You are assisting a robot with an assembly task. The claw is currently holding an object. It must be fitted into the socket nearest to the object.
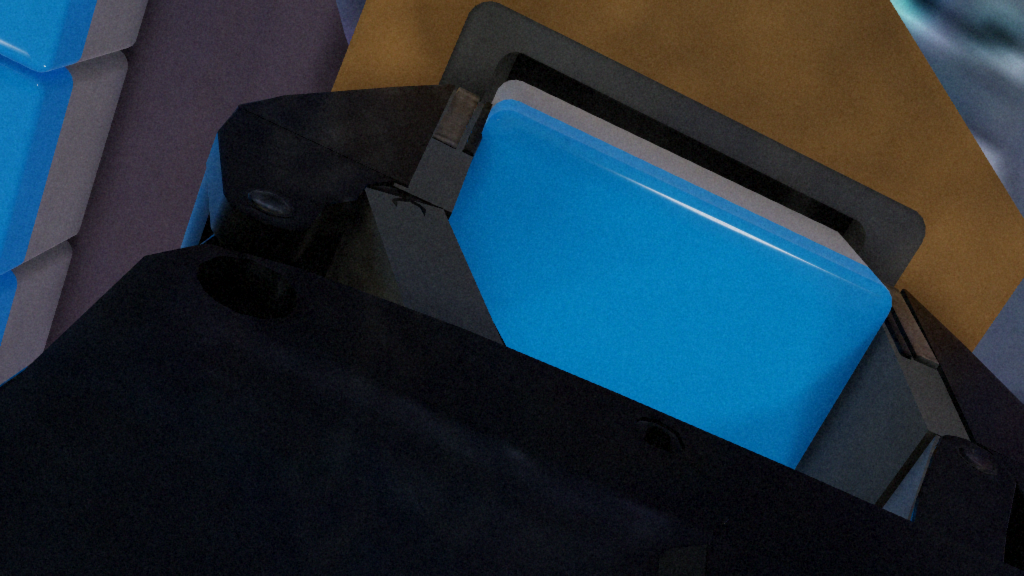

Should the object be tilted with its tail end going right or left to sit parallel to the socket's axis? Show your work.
Leading end at (618, 273)
20 mm back along its center line: (626, 320)
If it were straight, that would be at (597, 325)
The difference has a component of 24.9 px right
At about 8.24 px/mm, that's 24.9 / 8.24 = 3.0 mm
Its tail end leans asin(3.0 / 20) = 9° that way, so its leading end points left
Answer: Left
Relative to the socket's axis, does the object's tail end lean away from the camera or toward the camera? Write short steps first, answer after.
Leading end at (618, 273)
20 mm back along its center line: (626, 320)
If it were straight, that would be at (597, 325)
The difference has a component of 14.3 px toward the camera
At about 7.58 px/mm, that's 14.3 / 7.58 = 1.9 mm
Its tail end leans asin(1.9 / 20) = 5° that way, so its leading end points away from the camera
Answer: Toward
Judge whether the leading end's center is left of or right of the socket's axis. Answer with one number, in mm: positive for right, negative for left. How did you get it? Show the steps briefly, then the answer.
Leading end at (618, 273), socket at (622, 261)
Gap along the axis ≈ 5.6 mm
Pushed straight in, it lands at (623, 260)
Its miss has a component of 0.4 px right
Scale that way ≈ 7.07 px/mm
Offset = 0.4 / 7.07 = 0.1 mm
Answer: +0.1
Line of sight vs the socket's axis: 20 degrees
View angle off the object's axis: 17 degrees
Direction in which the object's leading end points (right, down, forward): [0.04, -0.30, 0.95]
